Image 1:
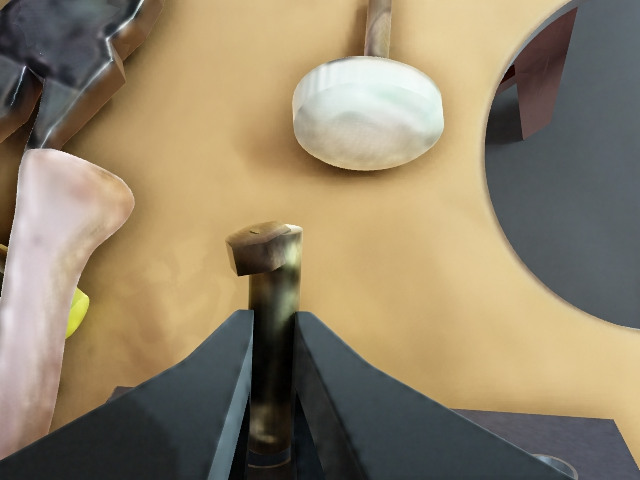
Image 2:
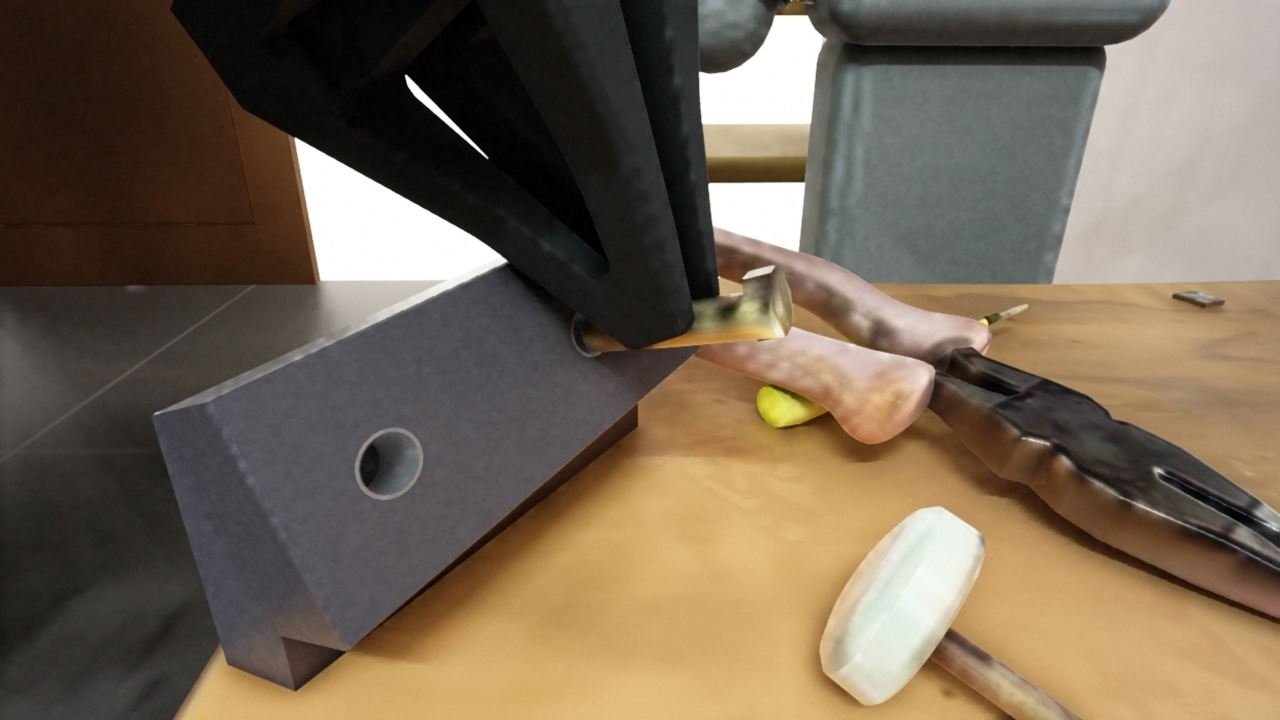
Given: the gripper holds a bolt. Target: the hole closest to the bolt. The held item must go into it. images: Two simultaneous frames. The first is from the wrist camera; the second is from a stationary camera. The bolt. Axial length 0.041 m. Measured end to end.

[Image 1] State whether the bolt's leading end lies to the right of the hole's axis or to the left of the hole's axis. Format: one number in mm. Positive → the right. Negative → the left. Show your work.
Leading end at [267, 446], hole at [263, 451]
Gap along the axis ≈ 1.0 mm
Pushed straight in, it lands at [267, 451]
Its miss has a component of 3.8 px to the right
Scale that way ≈ 5.62 px/mm
Offset = 3.8 / 5.62 = 0.7 mm
So: +0.7
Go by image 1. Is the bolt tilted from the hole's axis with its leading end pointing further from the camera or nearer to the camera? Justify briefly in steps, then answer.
If it were straight, the bolt would be seen about 55° from end-on
It's seen about 59° from end-on
Its back end leans 59 - 55 = 4° further from the camera, so its leading end points nearer to the camera
So: nearer
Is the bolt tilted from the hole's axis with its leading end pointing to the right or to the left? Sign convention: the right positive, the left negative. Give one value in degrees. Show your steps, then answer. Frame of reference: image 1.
Leading end at [267, 446]
30 mm back along its center line: [270, 287]
If it were straight, that would be at [269, 292]
The difference has a component of 1.8 px to the right
At about 6.04 px/mm, that's 1.8 / 6.04 = 0.3 mm
Its back end leans asin(0.3 / 30) = 1° that way, so its leading end points to the left
So: -1
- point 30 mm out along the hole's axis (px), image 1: [264, 297]
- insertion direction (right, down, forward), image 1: [-0.03, 0.94, 0.34]
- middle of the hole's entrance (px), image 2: [590, 331]
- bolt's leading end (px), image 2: [592, 332]
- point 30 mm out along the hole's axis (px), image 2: [720, 303]
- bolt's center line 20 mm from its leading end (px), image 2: [678, 323]
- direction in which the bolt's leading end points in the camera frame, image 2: [-0.80, 0.06, 0.60]
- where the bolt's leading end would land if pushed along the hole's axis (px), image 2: [588, 332]
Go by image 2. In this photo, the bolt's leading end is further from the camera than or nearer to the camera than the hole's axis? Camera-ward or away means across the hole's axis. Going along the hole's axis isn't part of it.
nearer
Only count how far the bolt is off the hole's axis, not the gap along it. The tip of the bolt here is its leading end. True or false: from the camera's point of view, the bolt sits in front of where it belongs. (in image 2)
True
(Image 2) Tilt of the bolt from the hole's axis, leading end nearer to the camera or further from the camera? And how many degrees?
1° nearer
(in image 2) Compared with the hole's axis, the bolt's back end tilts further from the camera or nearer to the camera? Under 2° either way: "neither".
neither
